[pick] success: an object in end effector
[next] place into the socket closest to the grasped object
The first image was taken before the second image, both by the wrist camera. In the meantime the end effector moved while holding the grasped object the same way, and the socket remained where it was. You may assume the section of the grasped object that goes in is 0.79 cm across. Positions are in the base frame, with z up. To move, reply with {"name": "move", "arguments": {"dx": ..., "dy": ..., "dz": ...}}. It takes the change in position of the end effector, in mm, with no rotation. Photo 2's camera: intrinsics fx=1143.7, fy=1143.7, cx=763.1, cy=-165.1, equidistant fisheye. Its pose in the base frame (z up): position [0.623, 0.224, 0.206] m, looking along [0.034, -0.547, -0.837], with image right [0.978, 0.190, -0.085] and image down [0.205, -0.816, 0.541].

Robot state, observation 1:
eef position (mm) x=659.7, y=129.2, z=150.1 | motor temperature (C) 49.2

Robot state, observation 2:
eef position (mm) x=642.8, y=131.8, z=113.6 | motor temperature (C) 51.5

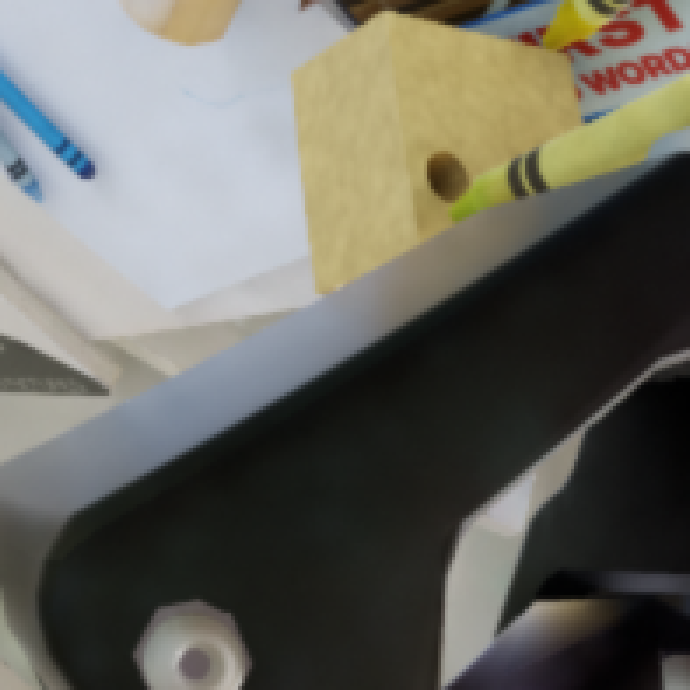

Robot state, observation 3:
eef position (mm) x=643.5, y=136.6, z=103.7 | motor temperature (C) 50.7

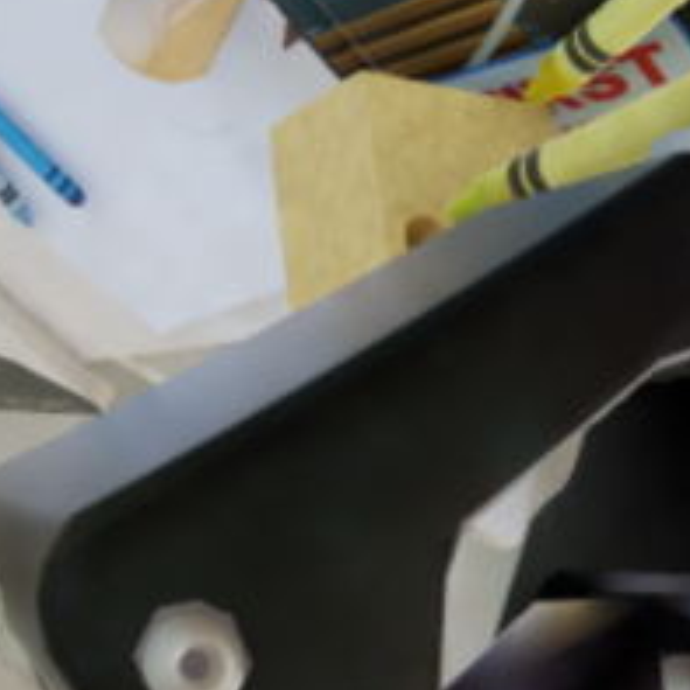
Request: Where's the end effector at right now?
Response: x=643.5, y=136.6, z=103.7

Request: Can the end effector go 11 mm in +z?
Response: {"name": "move", "arguments": {"dx": 0.0, "dy": 0.0, "dz": 11.0}}
